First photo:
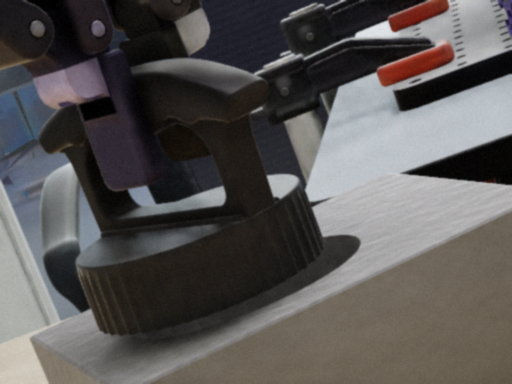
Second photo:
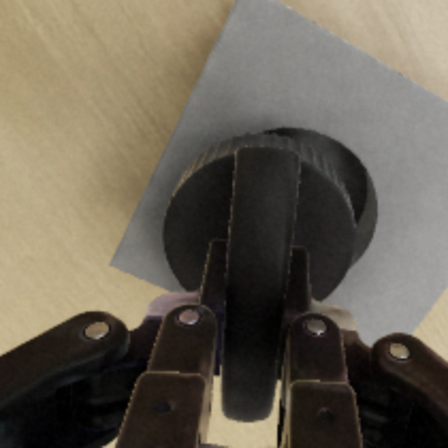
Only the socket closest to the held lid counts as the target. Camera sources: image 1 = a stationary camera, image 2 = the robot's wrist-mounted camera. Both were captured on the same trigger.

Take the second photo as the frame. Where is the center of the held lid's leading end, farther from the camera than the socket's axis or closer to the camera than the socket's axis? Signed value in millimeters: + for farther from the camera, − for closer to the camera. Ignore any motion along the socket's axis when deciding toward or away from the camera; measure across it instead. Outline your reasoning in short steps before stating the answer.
The second photo: leading end at (262, 217), socket at (289, 214)
The first photo: leading end at (211, 285), socket at (244, 285)
Let g be the gap along the axis, d the offset away from the second photo's camera, and s the offset to the right in the second photo
s ≈ -10.8 mm
In the second photo it looks 0.7 mm out along the axis: 0.41 g + 0.91 d + 0.06 s = 0.7
In the first photo it looks 3.6 mm out along the axis: 0.98 g - 0.16 d + 0.13 s = 3.6
Solving: g = 5.0 mm, d = -0.8 mm
Answer: -0.8
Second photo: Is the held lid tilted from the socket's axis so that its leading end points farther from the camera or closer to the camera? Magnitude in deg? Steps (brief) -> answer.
Leading end at (262, 217)
50 mm back along its center line: (256, 292)
If it were straight, that would be at (255, 288)
The difference has a component of 4.8 px farther from the camera
At about 2.92 px/mm, that's 4.8 / 2.92 = 1.6 mm
Its rear end leans asin(1.6 / 50) = 2° that way, so its leading end points closer to the camera
Answer: 2 deg closer
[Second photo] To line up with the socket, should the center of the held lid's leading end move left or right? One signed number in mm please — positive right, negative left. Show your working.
Leading end at (262, 217), socket at (289, 214)
Gap along the axis ≈ 5.0 mm
Pushed straight in, it lands at (262, 211)
Its miss has a component of 27.0 px left
Scale that way ≈ 2.51 px/mm
Offset = 27.0 / 2.51 = 10.8 mm
Answer: 10.8
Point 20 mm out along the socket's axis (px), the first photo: (219, 222)
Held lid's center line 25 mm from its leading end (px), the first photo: (181, 204)
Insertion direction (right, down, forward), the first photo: [0.37, 0.92, 0.16]
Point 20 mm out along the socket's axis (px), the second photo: (290, 237)
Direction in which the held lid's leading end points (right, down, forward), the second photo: [-0.05, -0.39, 0.92]
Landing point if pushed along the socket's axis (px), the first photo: (218, 301)
